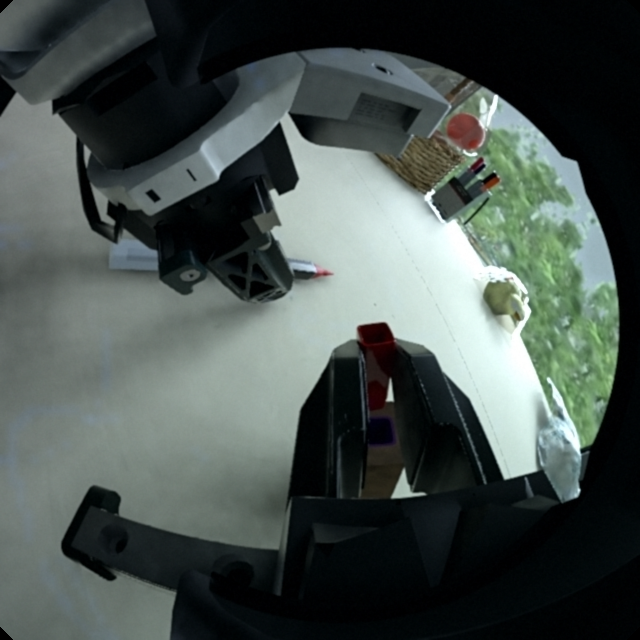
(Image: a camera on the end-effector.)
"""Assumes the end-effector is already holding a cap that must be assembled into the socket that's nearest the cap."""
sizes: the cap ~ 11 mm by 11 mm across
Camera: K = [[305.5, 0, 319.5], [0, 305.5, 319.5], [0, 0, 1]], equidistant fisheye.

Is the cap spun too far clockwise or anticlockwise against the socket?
anticlockwise
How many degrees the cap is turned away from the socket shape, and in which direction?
7° counterclockwise
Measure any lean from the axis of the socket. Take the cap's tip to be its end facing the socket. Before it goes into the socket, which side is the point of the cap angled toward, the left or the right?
It's angled toward the right.
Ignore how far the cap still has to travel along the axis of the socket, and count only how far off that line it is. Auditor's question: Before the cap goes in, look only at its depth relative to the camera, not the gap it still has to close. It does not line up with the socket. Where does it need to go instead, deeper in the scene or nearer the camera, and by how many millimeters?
Nearer the camera, 9.0 mm
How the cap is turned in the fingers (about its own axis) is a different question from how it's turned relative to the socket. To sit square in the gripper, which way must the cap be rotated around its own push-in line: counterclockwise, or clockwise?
It must be rotated clockwise, by 9 degrees.
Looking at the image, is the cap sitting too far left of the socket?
Yes
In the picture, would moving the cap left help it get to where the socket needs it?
No
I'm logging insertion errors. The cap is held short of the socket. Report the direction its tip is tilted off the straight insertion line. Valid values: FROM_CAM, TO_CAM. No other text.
FROM_CAM
